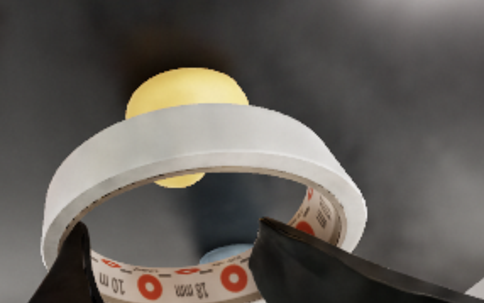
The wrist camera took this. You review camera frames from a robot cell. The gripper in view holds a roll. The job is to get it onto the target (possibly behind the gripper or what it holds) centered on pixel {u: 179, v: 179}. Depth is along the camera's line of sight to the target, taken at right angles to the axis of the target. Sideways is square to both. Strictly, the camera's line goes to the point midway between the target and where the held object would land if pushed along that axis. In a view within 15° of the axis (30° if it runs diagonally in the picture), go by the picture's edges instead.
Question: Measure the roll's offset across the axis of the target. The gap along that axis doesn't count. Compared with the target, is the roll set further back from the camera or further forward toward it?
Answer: Further forward
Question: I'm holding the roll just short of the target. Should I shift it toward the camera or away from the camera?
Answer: I should shift it away from the camera.
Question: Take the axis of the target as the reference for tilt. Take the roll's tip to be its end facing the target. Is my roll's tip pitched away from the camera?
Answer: Yes.
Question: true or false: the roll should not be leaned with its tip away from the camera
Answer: true
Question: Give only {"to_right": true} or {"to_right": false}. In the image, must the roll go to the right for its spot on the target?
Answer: {"to_right": true}
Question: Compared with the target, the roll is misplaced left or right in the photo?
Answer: Left
